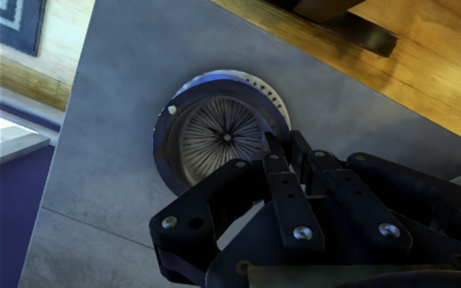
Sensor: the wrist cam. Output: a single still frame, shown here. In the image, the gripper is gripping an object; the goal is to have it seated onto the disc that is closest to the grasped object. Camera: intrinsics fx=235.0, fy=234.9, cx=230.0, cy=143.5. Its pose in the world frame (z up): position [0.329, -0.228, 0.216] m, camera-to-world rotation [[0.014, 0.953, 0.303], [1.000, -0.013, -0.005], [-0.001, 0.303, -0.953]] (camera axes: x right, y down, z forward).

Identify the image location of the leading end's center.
(222, 139)
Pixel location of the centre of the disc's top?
(226, 137)
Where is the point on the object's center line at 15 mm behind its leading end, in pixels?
(221, 146)
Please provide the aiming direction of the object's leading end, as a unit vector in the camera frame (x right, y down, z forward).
[0.02, -0.34, 0.94]
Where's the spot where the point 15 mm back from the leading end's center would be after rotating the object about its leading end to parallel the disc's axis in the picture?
(222, 145)
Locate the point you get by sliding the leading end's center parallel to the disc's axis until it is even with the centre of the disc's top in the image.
(223, 136)
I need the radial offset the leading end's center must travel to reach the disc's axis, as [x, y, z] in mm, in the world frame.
[0.6, 2.8, 0.0]
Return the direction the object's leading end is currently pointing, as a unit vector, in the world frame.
[-0.03, 0.02, -1.00]
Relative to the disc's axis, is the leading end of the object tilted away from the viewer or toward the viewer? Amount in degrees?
2° toward
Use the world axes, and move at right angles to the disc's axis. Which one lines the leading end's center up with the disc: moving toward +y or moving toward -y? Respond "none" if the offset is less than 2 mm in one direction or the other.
+y
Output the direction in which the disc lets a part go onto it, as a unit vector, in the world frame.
[0.00, 0.00, -1.00]
